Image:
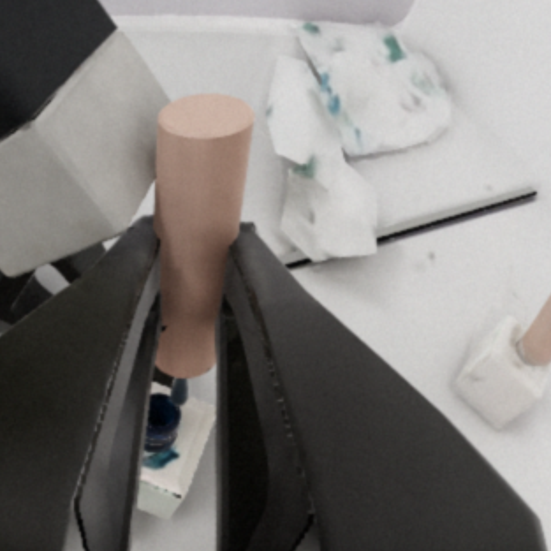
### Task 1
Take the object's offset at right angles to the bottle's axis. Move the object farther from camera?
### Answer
No
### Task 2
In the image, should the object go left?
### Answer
Yes
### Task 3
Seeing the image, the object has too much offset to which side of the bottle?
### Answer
The right
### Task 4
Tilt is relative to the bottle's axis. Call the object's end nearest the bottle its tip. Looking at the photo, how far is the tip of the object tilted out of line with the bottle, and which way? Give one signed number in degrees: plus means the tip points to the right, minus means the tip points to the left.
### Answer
8°
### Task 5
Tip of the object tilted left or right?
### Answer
Right
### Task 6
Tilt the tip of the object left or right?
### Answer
Left
